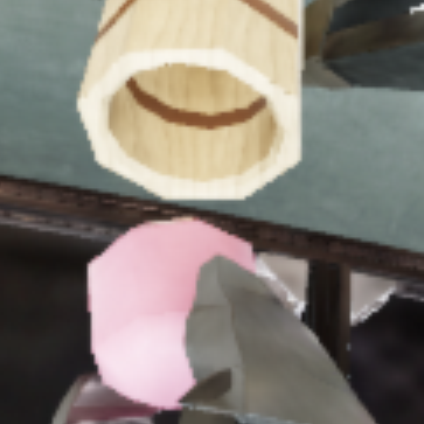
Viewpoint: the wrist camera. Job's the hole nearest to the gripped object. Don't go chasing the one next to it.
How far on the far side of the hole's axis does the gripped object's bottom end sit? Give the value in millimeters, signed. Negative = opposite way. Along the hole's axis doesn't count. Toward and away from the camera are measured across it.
-0.4

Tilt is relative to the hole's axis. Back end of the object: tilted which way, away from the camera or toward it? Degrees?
Toward the camera, 3°

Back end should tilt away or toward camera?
away

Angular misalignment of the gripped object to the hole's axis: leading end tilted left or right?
left

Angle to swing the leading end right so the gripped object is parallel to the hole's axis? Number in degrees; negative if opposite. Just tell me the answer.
13

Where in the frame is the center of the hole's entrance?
(191, 132)

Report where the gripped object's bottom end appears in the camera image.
(169, 253)

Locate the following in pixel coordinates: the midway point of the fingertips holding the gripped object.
(183, 326)

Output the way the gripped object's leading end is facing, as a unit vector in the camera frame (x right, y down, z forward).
[-0.07, -0.83, 0.55]

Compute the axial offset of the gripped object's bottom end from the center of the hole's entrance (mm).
29.4 mm

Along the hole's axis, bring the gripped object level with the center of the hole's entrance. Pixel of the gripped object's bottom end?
(189, 130)

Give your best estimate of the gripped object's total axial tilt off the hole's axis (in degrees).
13°
